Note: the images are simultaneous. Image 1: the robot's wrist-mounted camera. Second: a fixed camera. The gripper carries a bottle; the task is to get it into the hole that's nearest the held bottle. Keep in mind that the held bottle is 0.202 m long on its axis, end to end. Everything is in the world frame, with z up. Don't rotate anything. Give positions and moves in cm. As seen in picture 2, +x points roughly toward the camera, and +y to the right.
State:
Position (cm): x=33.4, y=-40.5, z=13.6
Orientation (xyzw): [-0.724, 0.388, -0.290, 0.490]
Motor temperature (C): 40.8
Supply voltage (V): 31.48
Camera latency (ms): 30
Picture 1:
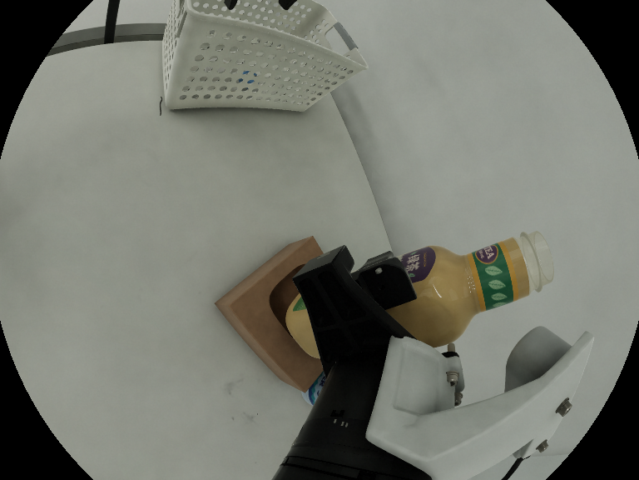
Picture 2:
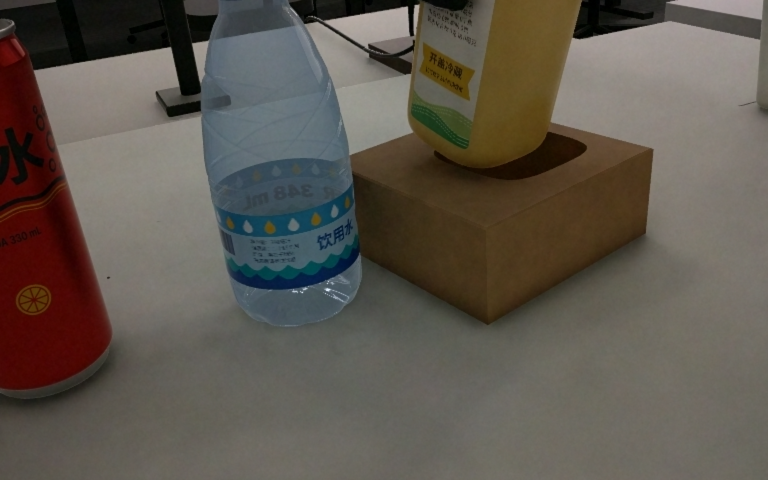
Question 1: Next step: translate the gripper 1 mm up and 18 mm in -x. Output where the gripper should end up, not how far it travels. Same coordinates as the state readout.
x=31.6, y=-40.5, z=13.7
